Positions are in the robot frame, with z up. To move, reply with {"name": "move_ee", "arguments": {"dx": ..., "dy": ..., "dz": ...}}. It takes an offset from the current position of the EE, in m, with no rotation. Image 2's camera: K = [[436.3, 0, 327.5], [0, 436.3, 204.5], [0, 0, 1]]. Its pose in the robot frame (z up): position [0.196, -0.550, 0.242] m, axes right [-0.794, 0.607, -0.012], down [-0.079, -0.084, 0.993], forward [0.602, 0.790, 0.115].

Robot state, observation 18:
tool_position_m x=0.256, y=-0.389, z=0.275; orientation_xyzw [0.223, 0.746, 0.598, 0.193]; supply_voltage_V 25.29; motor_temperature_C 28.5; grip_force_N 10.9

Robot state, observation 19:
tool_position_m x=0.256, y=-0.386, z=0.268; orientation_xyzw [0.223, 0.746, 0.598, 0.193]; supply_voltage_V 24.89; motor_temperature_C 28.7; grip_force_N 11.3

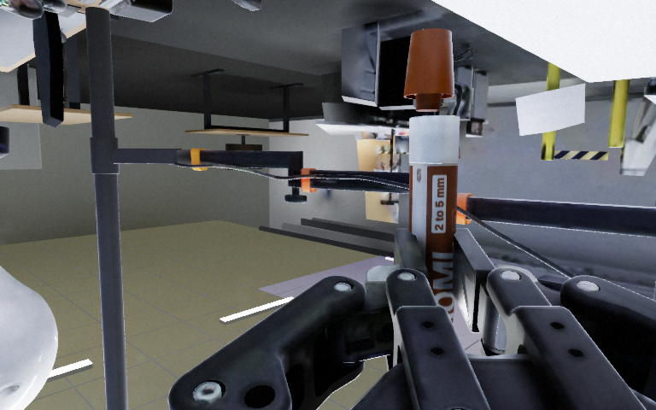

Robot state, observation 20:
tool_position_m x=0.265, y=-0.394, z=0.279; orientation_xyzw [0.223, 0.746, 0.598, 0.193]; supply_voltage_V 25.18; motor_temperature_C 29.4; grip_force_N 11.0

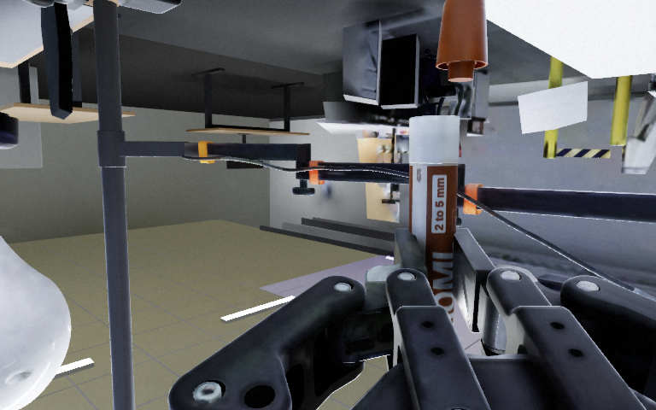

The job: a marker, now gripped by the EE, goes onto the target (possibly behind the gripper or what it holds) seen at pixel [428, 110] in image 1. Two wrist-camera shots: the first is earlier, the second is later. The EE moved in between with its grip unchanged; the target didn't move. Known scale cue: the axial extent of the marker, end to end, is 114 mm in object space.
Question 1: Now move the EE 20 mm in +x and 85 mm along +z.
{"name": "move_ee", "arguments": {"dx": 0.020, "dy": 0.000, "dz": 0.085}}

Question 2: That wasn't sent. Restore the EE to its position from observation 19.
{"name": "move_ee", "arguments": {"dx": -0.009, "dy": 0.008, "dz": -0.011}}
